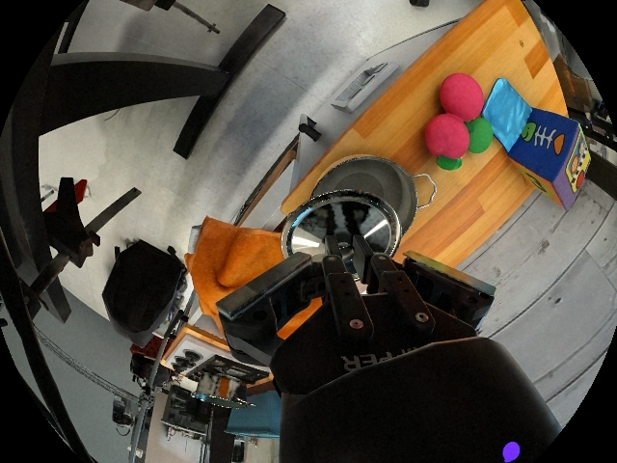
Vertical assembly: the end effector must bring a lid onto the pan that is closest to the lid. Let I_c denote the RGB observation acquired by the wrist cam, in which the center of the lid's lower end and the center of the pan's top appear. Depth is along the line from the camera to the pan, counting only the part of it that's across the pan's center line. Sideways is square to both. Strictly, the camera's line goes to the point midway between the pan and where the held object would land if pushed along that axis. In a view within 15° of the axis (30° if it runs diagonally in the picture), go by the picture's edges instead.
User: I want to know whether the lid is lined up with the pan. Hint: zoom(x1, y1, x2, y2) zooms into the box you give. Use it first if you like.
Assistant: zoom(200, 90, 440, 330)
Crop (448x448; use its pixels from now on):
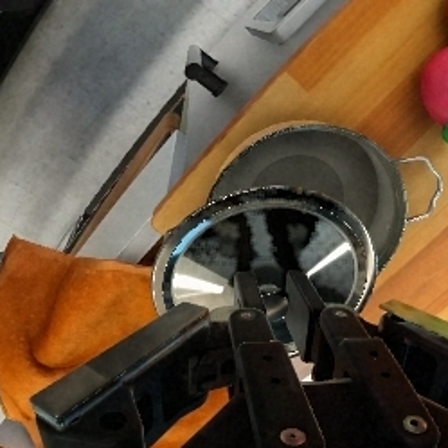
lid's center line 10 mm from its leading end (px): (269, 302)
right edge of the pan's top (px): (407, 196)
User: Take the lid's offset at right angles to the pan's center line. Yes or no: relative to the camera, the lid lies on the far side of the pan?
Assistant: Yes
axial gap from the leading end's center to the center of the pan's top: 21.7 mm
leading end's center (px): (266, 286)
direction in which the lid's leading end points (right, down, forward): [-0.01, -0.61, 0.79]
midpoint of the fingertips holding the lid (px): (269, 290)
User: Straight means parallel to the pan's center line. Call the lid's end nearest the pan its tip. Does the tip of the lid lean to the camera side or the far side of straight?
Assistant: It leans to the camera side, by 3°.
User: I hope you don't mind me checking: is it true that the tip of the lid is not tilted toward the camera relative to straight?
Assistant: No
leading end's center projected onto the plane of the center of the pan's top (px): (260, 258)
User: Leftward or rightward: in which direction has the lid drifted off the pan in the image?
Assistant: Leftward
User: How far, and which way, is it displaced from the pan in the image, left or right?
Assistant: 26.7 mm left
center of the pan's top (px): (310, 229)
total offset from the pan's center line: 27.6 mm
